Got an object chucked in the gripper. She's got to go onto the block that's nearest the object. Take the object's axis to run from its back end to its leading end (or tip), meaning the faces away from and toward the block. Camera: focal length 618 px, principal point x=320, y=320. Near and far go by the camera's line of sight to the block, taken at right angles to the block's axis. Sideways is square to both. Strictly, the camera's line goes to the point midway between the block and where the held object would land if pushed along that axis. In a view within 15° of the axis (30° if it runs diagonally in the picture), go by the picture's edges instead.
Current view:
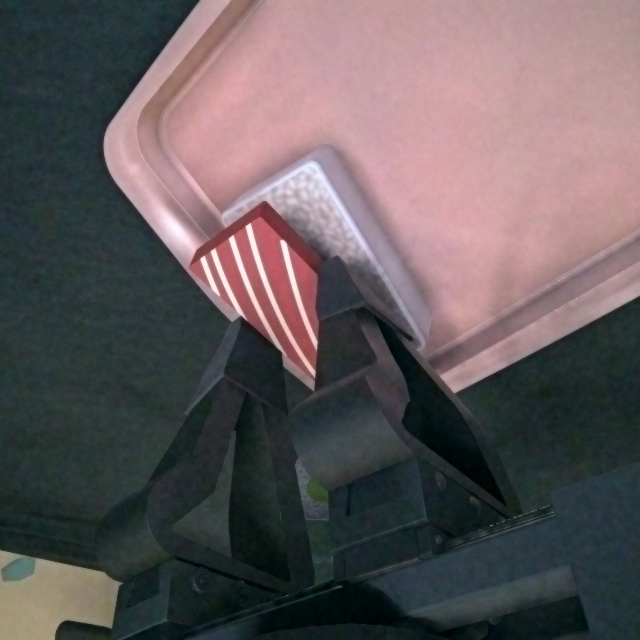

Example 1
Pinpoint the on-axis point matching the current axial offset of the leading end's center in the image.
x=314, y=299

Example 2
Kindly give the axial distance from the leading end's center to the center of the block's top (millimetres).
11.0 mm

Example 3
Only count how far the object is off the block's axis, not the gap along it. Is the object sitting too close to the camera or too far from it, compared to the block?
Too far

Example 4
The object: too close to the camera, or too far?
Too far

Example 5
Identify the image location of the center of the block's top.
x=323, y=284

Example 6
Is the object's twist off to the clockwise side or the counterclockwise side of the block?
counterclockwise

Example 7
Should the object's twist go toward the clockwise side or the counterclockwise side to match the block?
clockwise

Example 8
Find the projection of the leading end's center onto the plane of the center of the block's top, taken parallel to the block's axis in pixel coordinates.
x=321, y=291

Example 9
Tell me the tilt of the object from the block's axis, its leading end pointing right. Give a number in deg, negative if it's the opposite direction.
-13

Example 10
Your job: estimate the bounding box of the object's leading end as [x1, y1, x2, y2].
[195, 197, 417, 393]

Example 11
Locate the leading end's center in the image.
x=312, y=307

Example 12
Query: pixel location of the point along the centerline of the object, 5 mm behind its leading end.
x=311, y=317

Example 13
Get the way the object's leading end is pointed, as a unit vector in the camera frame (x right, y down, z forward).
[0.07, -0.62, 0.78]

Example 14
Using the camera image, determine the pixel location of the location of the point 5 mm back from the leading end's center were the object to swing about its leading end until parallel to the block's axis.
x=308, y=314

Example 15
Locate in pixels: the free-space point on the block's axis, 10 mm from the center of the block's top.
x=315, y=298

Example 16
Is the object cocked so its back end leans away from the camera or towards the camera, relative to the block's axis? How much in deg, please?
Away, 4°

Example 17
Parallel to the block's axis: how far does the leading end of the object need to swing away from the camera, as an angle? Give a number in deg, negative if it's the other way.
4
